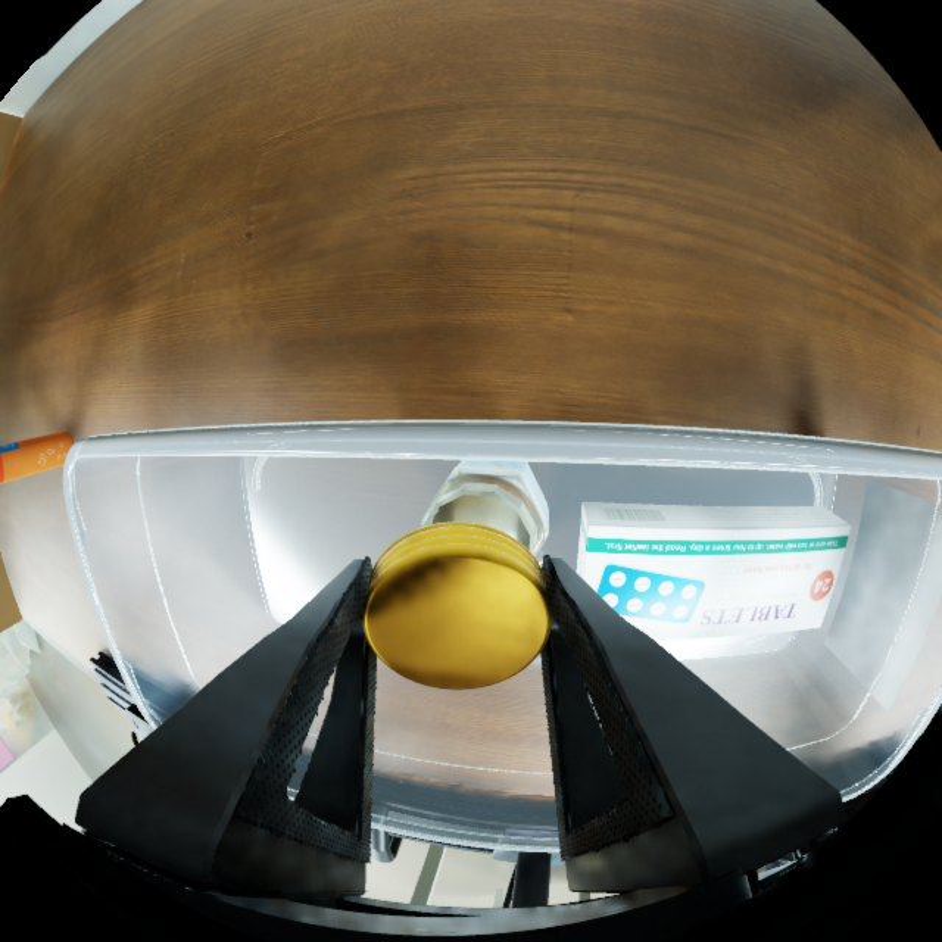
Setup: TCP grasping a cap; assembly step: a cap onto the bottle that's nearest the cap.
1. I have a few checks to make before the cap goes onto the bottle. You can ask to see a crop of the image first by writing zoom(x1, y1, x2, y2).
zoom(260, 380, 610, 730)
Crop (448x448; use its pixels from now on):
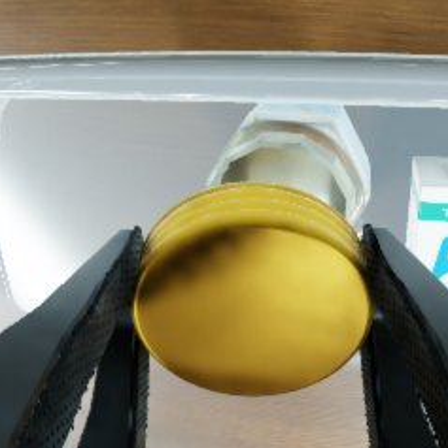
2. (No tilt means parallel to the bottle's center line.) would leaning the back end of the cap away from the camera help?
no
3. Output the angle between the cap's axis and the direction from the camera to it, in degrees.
38
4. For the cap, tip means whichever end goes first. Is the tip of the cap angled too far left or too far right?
Too far left
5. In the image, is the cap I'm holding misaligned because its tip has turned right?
No
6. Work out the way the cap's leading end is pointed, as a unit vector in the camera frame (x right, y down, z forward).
[-0.03, -0.35, 0.94]
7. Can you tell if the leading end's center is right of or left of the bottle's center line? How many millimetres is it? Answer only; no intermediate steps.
0 mm
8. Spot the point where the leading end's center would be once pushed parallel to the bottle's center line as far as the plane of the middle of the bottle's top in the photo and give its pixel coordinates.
(279, 211)
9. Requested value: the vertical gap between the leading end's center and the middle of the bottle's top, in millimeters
33
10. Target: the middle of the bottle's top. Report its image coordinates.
(278, 211)
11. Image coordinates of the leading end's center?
(252, 280)
